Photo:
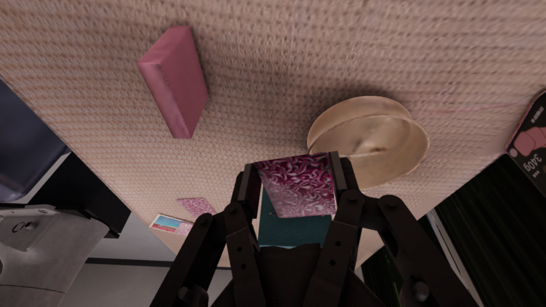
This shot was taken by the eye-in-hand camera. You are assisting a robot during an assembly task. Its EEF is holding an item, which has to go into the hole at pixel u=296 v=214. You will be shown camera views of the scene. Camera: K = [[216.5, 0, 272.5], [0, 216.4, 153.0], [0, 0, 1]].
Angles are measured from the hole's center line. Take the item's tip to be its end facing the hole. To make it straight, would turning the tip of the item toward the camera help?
No
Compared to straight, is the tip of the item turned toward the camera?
Yes
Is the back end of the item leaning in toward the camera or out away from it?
away
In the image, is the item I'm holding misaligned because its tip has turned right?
Yes
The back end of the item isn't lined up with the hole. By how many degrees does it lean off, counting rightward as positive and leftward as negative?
-11°
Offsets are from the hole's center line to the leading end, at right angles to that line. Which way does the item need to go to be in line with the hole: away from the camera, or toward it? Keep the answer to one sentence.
It needs to go away from the camera.
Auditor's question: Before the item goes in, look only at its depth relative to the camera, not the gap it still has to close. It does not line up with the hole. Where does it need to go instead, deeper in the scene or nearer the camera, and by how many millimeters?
Deeper in the scene, 19.4 mm
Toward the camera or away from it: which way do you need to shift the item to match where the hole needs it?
Away
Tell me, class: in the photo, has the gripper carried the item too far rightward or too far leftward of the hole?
It has carried it too far rightward.
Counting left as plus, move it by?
11.4 mm
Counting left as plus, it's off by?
-11.4 mm
